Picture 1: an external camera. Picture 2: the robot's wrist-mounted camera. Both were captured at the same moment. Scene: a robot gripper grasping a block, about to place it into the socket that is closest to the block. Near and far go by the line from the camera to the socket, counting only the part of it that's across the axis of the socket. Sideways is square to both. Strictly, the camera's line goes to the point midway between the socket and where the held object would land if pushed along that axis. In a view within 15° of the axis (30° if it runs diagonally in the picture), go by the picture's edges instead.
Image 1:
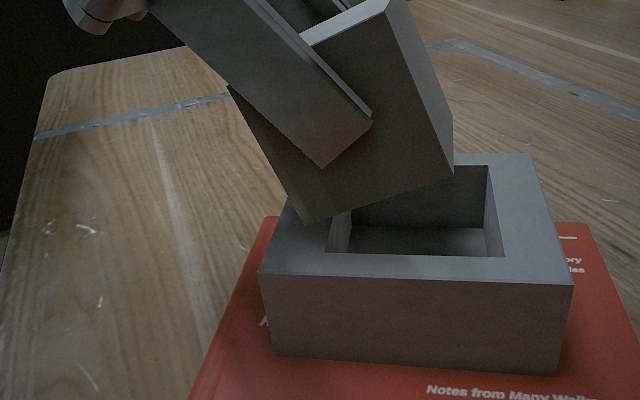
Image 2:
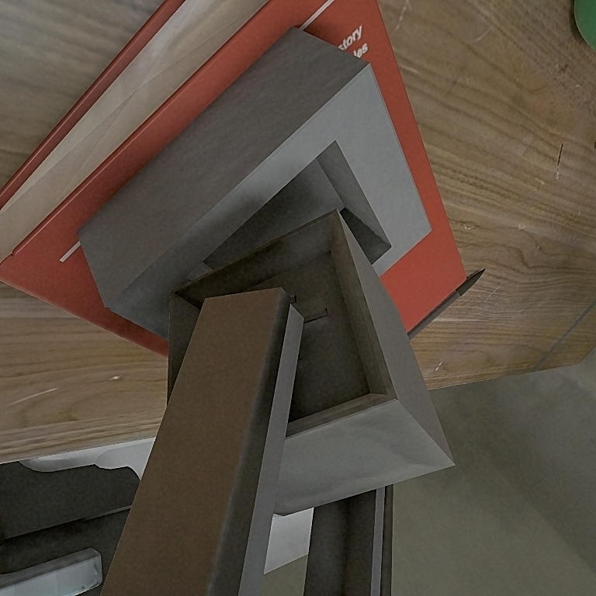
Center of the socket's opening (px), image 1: (413, 204)
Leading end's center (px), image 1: (383, 167)
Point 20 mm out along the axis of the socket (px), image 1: (413, 158)
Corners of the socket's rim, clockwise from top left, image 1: (346, 165), (488, 165), (505, 257), (324, 252)
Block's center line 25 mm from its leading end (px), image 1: (355, 108)
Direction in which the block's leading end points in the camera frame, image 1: [0.44, 0.82, 0.36]
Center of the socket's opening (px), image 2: (303, 259)
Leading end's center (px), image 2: (293, 300)
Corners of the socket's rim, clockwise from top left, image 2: (185, 276), (335, 139), (392, 246), (280, 346)
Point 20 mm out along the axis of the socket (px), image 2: (335, 294)
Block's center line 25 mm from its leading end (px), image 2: (306, 368)
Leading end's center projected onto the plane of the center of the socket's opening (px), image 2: (273, 275)
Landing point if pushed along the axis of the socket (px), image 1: (384, 198)
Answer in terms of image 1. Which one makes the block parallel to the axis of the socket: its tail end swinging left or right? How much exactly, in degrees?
21° right
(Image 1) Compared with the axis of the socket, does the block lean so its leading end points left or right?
Right
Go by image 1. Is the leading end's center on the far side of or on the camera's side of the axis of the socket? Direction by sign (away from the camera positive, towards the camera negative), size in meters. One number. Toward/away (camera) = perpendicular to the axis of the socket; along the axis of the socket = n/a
0.005
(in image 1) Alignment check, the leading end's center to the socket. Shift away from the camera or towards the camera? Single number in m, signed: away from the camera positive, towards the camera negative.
-0.005
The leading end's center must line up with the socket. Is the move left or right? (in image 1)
Right
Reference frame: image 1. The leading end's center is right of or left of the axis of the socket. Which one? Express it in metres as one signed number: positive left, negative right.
0.011
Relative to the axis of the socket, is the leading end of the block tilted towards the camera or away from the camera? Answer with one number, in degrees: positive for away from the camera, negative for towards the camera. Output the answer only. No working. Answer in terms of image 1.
-7
